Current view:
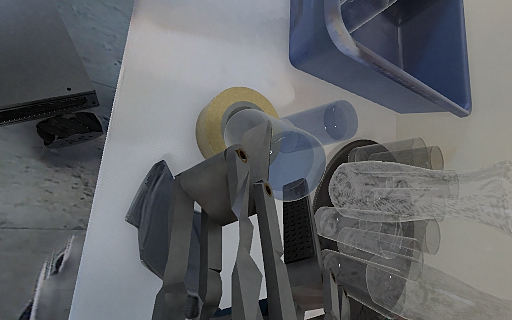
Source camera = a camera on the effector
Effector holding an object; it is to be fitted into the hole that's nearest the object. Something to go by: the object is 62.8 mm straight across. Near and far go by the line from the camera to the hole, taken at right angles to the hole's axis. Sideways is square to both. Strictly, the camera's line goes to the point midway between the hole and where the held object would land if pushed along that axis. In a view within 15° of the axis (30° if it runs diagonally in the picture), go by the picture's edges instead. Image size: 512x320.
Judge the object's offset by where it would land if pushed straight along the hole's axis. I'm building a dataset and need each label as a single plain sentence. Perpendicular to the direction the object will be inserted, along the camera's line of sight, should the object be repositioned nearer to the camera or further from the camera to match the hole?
It should be repositioned further from the camera.
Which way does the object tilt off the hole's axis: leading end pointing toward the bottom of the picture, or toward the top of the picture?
Up
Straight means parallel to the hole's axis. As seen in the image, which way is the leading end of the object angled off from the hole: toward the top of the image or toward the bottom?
top
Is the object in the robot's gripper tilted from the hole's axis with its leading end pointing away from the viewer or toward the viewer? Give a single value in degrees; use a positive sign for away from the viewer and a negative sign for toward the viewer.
21.4
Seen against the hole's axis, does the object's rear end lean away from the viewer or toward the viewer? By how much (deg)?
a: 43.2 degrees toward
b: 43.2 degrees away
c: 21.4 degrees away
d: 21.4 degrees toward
d
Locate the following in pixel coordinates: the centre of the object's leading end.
[249, 135]
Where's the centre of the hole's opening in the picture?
[248, 130]
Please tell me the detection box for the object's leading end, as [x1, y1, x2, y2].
[224, 108, 273, 159]
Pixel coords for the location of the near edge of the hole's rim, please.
[227, 137]
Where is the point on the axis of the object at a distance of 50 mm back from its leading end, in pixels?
[263, 145]
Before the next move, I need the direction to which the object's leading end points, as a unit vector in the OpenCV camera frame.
[-0.29, -0.31, 0.91]
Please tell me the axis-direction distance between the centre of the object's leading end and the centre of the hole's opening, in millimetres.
22.3 mm
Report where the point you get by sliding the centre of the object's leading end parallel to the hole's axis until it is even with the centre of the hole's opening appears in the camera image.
[241, 138]
